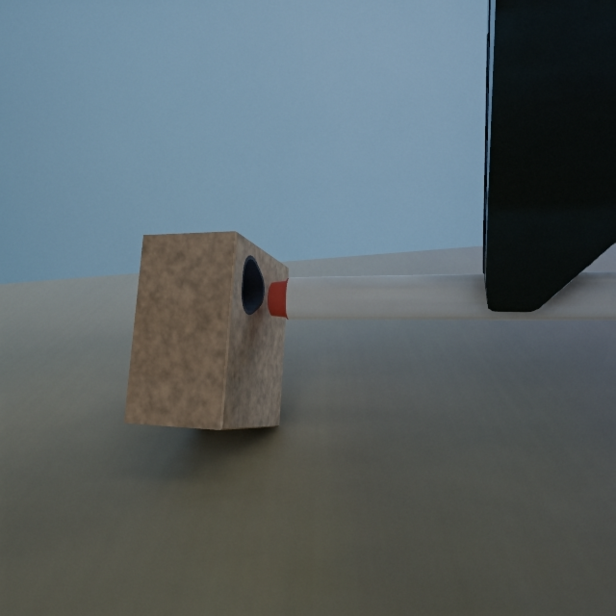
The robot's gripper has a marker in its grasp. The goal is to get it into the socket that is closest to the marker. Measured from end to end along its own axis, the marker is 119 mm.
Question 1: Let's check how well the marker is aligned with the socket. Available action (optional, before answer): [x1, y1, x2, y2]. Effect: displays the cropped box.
[220, 220, 470, 470]
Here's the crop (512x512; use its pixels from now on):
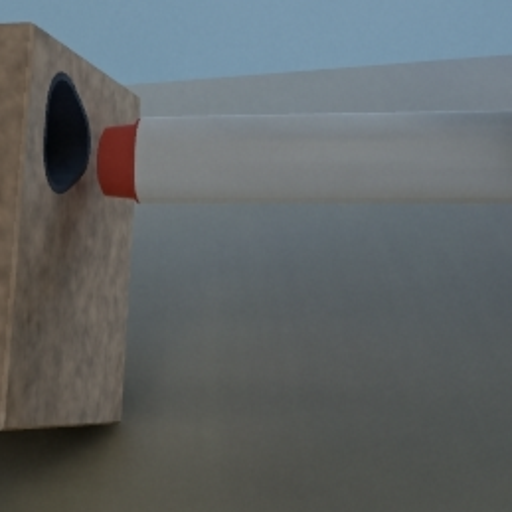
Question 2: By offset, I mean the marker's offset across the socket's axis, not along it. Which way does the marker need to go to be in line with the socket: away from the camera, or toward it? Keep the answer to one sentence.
It needs to go toward the camera.
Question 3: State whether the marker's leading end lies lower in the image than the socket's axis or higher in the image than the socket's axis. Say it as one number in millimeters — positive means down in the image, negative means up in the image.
3.9
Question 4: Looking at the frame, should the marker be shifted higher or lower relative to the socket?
Higher
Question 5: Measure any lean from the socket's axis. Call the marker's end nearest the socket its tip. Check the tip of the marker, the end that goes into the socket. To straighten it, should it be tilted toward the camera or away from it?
Away from it
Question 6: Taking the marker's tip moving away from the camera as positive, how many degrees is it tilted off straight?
-3°
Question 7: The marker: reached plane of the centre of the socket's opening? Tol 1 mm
No
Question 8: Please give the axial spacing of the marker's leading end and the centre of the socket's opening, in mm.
3.9
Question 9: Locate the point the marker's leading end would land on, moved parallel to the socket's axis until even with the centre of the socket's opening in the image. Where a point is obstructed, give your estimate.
(80, 162)
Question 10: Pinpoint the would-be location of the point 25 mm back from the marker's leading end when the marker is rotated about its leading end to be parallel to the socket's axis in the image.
(274, 162)
